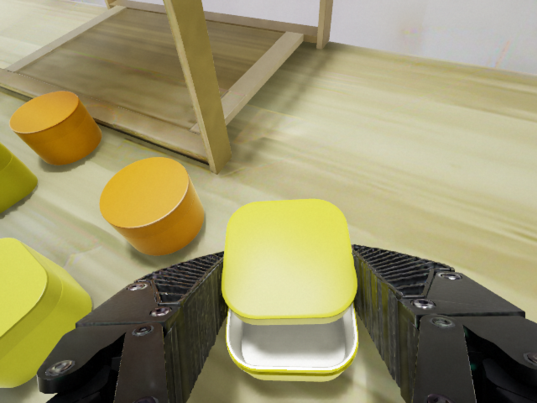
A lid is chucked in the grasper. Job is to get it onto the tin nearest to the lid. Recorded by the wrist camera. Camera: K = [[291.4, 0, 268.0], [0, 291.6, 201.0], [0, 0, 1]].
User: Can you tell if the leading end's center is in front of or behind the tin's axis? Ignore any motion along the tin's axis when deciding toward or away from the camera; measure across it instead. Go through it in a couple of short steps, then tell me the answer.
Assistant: Leading end at (287, 261), tin at (289, 300)
Gap along the axis ≈ 0.8 mm
Pushed straight on, it lands at (287, 262)
Its miss has a component of 37.6 px away from the viewer
Scale that way ≈ 2.17 px/mm
Offset = 37.6 / 2.17 = 17.3 mm
So: behind
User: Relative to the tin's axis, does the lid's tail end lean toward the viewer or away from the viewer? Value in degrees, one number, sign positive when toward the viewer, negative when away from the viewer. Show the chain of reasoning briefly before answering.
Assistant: Leading end at (287, 261)
10 mm back along its center line: (286, 252)
If it were straight, that would be at (286, 252)
The difference has a component of 0.5 px toward the viewer
At about 2.1 px/mm, that's 0.5 / 2.1 = 0.2 mm
Its tail end leans asin(0.2 / 10) = 1° that way, so its leading end points away from the viewer
So: 1
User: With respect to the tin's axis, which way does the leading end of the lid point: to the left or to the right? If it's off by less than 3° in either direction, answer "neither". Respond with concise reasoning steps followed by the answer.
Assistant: Leading end at (287, 261)
10 mm back along its center line: (286, 252)
If it were straight, that would be at (286, 252)
The difference has a component of 0.1 px to the right
At about 2.31 px/mm, that's 0.1 / 2.31 = 0.0 mm
Its tail end leans asin(0.0 / 10) = 0° that way
So: neither
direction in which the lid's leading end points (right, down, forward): [0.09, 0.57, 0.82]
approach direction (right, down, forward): [0.10, 0.59, 0.80]
